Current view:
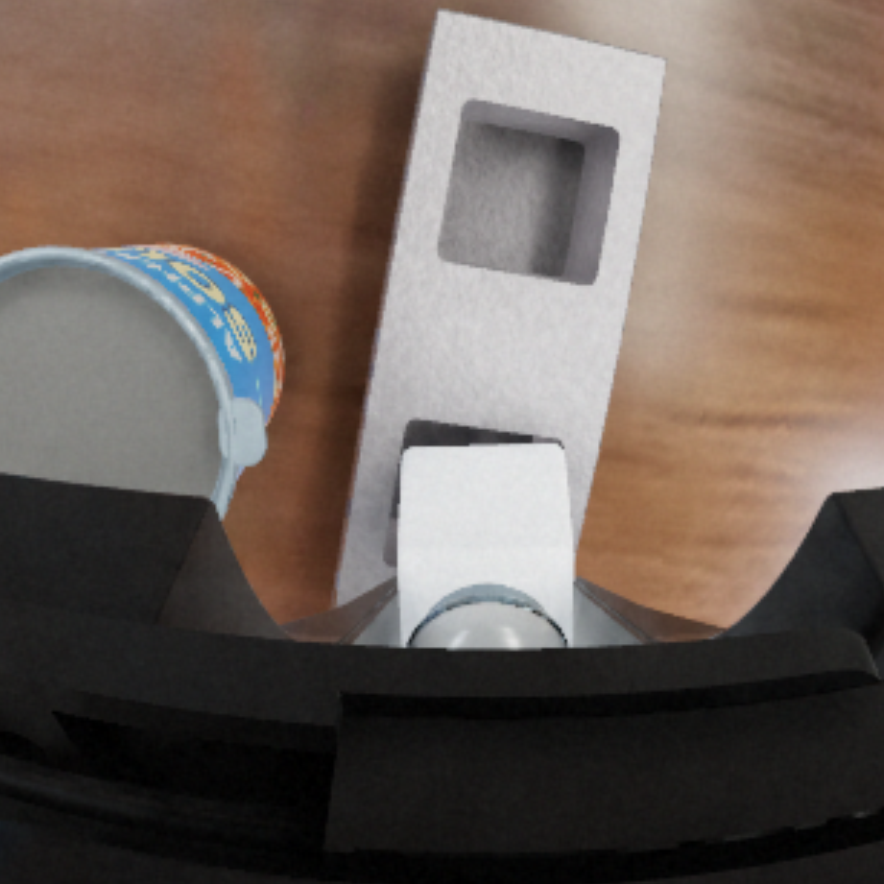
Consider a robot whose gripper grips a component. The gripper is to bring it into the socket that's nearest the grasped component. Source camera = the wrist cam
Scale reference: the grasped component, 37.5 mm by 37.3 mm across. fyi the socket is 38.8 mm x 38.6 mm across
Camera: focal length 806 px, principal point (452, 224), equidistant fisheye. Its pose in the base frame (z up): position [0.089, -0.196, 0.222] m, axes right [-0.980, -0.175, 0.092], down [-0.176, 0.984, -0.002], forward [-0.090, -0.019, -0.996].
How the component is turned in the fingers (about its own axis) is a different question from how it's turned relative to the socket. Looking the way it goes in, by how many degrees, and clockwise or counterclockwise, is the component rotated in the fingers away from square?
It's rotated 2° counterclockwise away from square.

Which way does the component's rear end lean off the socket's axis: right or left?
left

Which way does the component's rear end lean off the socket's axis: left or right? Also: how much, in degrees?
7° left
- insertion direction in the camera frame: [-0.09, 0.00, 1.00]
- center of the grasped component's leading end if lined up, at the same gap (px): (474, 509)

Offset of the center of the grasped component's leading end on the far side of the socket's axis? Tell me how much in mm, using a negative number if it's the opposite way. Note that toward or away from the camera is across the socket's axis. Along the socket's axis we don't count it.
2.7

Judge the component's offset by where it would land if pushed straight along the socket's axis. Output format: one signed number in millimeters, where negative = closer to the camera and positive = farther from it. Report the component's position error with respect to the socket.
2.7
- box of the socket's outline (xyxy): [381, 416, 566, 583]
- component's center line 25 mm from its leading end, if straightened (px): (500, 557)

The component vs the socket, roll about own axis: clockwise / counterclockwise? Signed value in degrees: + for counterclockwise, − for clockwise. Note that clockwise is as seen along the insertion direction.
12

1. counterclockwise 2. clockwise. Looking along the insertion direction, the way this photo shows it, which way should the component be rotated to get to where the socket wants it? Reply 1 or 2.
2

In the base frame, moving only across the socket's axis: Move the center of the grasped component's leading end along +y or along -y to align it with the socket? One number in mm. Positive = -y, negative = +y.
1.6
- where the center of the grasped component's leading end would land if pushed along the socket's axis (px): (482, 512)
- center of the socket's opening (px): (473, 504)

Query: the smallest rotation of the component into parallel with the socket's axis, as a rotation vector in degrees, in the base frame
[3, -6, 0]
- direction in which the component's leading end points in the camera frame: [0.03, -0.03, 1.00]
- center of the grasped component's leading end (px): (484, 517)

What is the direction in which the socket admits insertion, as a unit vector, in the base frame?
[0.00, 0.00, -1.00]
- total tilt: 7°
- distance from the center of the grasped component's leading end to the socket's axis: 3.1 mm
